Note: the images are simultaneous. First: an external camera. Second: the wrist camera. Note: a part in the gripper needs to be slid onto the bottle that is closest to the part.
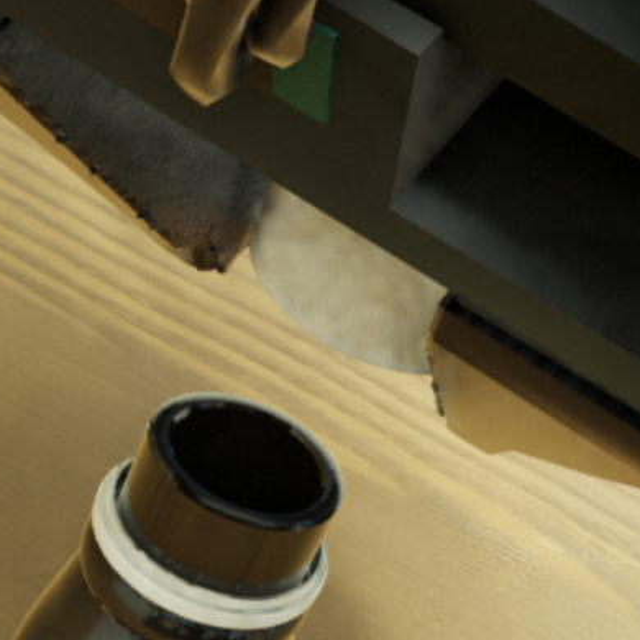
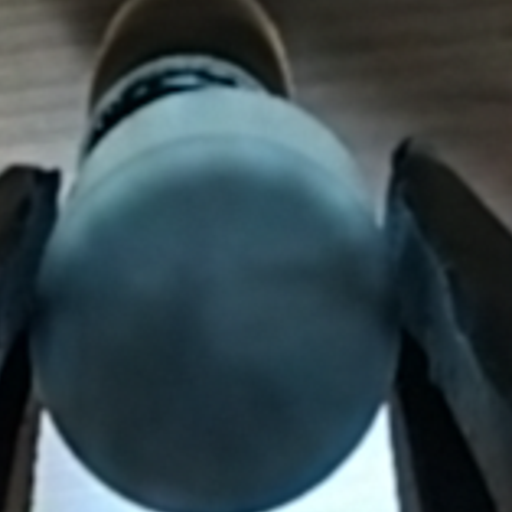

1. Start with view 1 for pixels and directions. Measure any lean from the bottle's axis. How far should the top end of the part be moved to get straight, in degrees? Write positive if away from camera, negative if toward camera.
+7°

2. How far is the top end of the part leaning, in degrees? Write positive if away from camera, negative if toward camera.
-7°

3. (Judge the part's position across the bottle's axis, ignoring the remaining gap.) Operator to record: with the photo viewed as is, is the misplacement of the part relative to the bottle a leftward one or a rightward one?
Rightward

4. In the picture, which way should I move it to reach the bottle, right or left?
left

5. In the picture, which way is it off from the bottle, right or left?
right

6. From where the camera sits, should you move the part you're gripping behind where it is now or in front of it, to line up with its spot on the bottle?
Behind

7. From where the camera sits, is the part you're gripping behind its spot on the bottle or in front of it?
In front

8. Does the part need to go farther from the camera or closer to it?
Farther from the camera, by 2 mm.
